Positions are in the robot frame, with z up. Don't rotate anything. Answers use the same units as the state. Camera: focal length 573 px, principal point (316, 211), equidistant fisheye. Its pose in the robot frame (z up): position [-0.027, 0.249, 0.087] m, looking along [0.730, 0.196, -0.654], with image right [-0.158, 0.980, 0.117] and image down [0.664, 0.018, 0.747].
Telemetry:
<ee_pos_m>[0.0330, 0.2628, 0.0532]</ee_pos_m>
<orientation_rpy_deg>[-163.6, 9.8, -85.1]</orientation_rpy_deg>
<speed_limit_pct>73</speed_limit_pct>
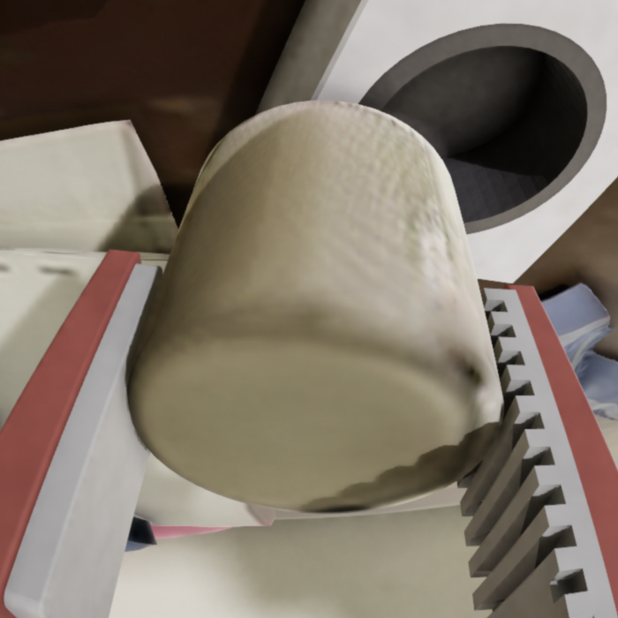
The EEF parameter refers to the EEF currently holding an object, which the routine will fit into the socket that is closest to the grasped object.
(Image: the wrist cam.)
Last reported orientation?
[-163.6, 9.8, -85.1]
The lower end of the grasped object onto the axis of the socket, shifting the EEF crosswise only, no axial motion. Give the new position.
[0.0266, 0.2887, 0.0532]
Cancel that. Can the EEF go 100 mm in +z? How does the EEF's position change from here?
[0.0000, 0.0000, 0.1000]
